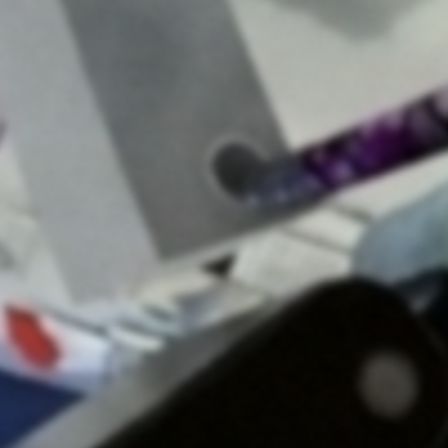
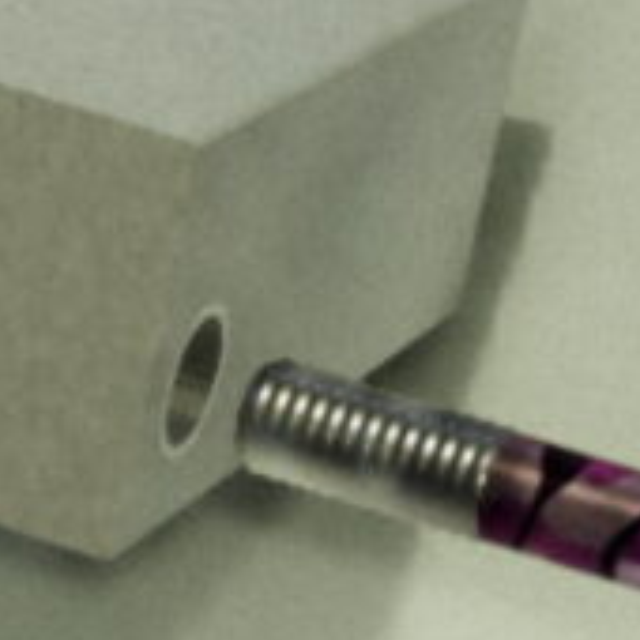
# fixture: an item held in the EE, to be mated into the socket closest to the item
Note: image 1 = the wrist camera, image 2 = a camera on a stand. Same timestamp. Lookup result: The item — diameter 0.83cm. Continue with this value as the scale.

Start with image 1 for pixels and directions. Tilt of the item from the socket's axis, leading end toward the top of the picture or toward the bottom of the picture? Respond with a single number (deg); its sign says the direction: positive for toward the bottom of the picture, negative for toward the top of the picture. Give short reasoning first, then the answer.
Leading end at (265, 191)
30 mm back along its center line: (365, 152)
If it were straight, that would be at (364, 135)
The difference has a component of 15.0 px toward the bottom of the picture
At about 7.46 px/mm, that's 15.0 / 7.46 = 2.0 mm
Its back end leans asin(2.0 / 30) = 4° that way, so its leading end points toward the top of the picture
Final answer: -4

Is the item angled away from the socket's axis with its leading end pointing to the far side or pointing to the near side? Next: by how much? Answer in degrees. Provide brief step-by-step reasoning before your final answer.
If it were straight, the item would be seen about 32° from end-on
It's seen about 29° from end-on
Its back end leans 32 - 29 = 3° to the near side, so its leading end points to the far side
Final answer: far side, 3°

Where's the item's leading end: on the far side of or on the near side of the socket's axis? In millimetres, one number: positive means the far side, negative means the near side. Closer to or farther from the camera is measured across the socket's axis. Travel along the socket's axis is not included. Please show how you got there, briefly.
Image 1: leading end at (265, 191), socket at (240, 170)
Image 2: leading end at (257, 411), socket at (194, 381)
Let g be the gap along the axis, d the offset away from image 1's camera, and s the offset downward in image 1
s ≈ 4.7 mm
In image 1 it looks 1.7 mm out along the axis: 0.52 g + 0.86 d - 0.02 s = 1.7
In image 2 it looks 4.8 mm out along the axis: 0.96 g + 0.15 d - 0.25 s = 4.8
Solving: g = 6.5 mm, d = -1.9 mm
Final answer: -1.9

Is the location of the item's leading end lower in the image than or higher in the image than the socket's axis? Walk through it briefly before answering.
Leading end at (265, 191), socket at (240, 170)
Gap along the axis ≈ 6.6 mm
Pushed straight in, it lands at (247, 201)
Its miss has a component of 30.1 px toward the bottom of the picture
Scale that way ≈ 6.4 px/mm
Offset = 30.1 / 6.4 = 4.7 mm
Final answer: lower
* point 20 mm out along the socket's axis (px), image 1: (298, 135)
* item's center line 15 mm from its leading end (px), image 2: (452, 472)
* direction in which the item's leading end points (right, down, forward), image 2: [-0.88, -0.27, 0.39]
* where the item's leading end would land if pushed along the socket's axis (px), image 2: (171, 384)
